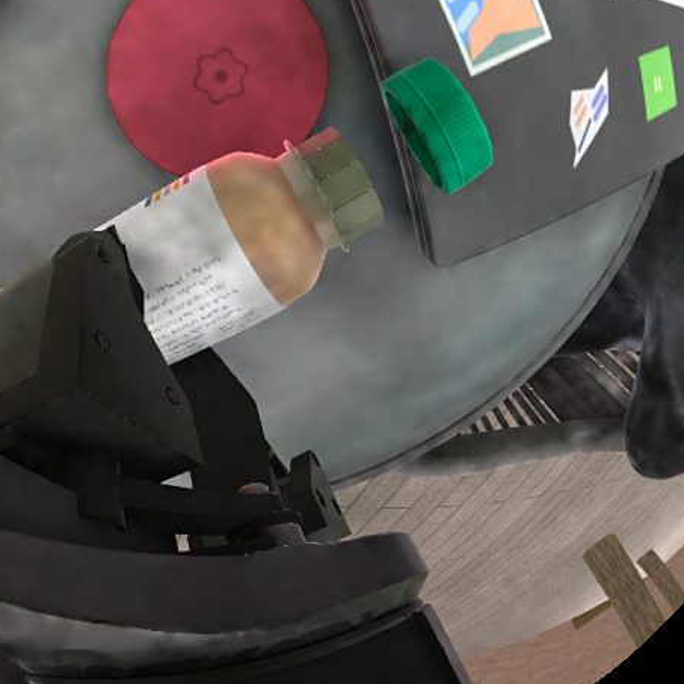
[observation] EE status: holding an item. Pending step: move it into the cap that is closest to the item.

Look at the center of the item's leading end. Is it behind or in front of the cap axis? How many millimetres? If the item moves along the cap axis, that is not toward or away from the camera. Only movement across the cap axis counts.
Unclear from this view: probably between 1 mm in front and 13 mm behind. I'd look again from closer, or from another side.
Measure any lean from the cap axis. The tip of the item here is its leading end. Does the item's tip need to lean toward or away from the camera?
It needs to lean toward the camera.
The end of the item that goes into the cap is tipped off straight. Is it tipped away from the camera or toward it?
away
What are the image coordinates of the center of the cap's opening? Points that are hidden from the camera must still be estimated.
(413, 139)
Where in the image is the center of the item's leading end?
(355, 174)
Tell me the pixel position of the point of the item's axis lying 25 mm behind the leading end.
(288, 212)
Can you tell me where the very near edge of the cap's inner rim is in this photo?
(421, 134)
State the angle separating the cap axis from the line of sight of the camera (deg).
82
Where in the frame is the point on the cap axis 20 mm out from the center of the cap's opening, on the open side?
(359, 171)
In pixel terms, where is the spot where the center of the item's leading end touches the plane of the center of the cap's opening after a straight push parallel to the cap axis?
(412, 140)
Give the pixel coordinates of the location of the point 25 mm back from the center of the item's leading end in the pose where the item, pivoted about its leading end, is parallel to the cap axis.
(290, 212)
